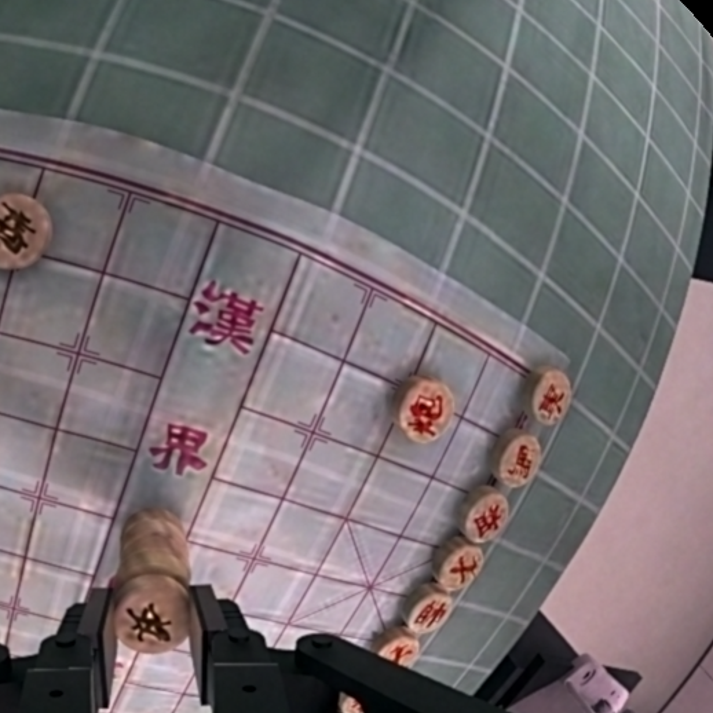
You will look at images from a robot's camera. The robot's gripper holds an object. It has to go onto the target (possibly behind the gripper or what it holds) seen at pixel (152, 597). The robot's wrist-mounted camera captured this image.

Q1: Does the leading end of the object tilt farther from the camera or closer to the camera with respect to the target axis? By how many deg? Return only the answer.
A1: farther, 8°
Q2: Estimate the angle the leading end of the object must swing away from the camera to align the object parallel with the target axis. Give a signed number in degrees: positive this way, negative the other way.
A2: -8
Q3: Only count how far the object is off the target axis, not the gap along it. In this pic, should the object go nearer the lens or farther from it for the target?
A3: Nearer
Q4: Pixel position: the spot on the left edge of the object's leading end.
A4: [113, 607]
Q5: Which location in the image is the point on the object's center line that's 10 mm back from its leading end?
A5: [152, 623]
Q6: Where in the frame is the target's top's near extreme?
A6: [151, 565]
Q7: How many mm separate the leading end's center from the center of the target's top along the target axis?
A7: 2 mm
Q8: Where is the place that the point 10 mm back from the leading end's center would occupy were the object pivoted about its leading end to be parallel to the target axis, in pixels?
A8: [152, 627]
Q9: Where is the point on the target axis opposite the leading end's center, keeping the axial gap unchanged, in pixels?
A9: [152, 601]
